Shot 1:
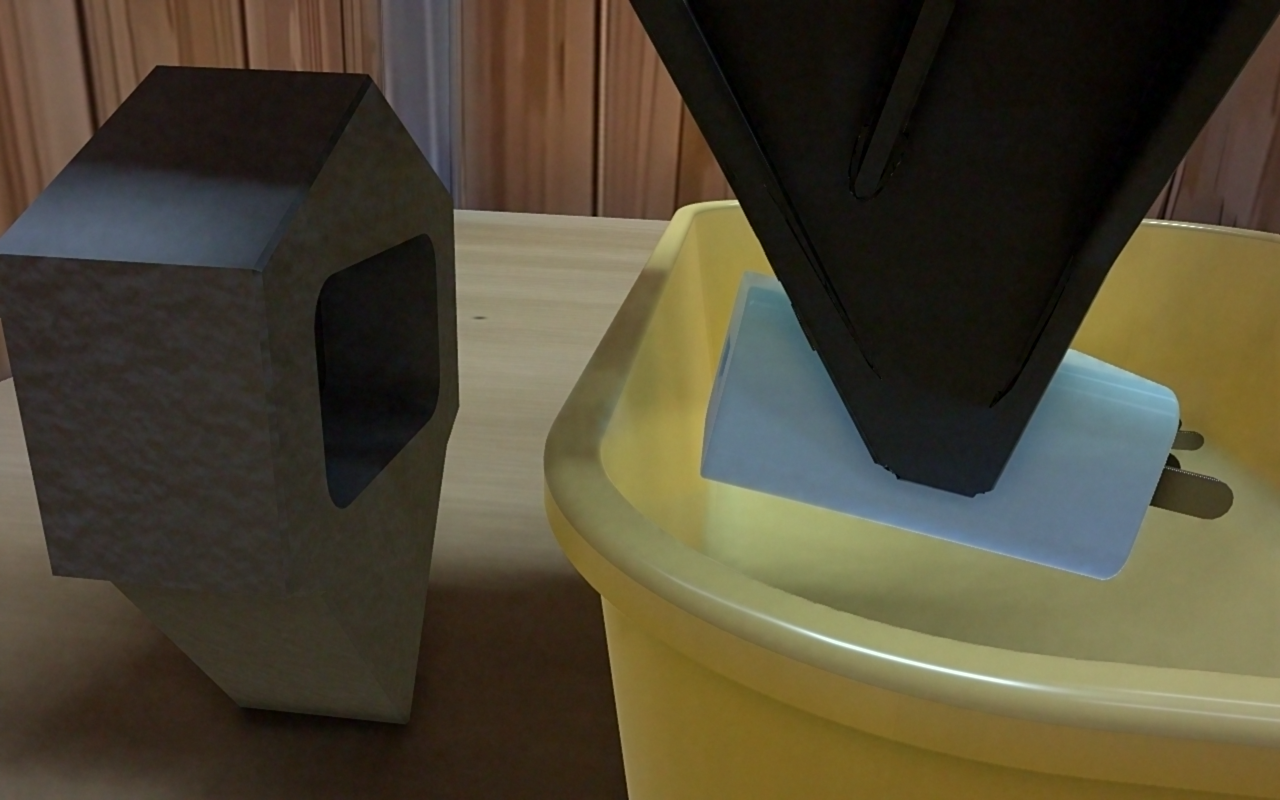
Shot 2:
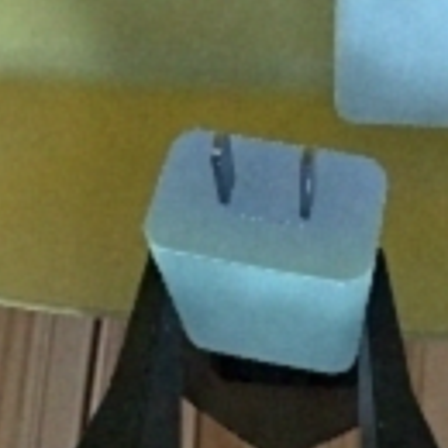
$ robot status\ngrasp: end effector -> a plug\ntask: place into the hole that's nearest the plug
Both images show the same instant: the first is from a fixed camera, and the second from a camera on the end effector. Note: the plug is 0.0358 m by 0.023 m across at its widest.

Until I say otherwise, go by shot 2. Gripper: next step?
Swing the plug's rear end 10.3° toward the bottom of the picture, pivoting on its leading end. Twist it 7.1° anticlockwise, as seen from its rear end. Move the plug 2.5 mm toward the top of the picture. Then push it straight in.
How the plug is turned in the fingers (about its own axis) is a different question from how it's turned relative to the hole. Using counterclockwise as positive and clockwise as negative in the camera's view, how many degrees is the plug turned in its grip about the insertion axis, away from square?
-10.0°
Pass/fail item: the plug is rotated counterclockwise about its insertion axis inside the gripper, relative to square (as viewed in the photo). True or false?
False
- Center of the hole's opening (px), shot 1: (388, 358)
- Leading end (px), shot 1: (723, 363)
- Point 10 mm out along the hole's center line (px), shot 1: (461, 363)
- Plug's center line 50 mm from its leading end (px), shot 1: (1107, 458)
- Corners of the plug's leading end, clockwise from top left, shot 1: (743, 267), (750, 288), (697, 487), (704, 416)
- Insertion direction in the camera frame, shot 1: [-0.99, -0.07, 0.09]
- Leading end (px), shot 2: (277, 311)
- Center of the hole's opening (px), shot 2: (288, 333)
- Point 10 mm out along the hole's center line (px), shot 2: (286, 327)
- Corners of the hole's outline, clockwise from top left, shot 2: (217, 276), (367, 285), (363, 389), (207, 379)
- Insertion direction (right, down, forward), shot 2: [0.00, 0.47, 0.88]
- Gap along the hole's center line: 44.7 mm
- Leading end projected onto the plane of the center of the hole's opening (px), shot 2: (288, 342)
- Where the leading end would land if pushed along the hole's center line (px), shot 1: (387, 340)
